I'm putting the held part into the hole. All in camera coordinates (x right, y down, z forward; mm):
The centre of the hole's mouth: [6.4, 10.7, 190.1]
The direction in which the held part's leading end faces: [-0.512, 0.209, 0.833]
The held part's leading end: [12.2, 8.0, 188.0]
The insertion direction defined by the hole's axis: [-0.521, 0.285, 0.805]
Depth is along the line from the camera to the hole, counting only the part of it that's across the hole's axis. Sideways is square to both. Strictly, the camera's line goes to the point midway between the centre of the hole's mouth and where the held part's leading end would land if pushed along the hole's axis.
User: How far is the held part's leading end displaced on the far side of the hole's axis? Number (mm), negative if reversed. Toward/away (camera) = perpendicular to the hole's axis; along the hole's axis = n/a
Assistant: 3.9
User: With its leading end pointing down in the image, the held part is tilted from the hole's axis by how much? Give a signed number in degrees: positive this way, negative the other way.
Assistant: -4
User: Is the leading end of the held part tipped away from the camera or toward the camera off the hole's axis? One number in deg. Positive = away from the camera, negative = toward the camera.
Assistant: 3
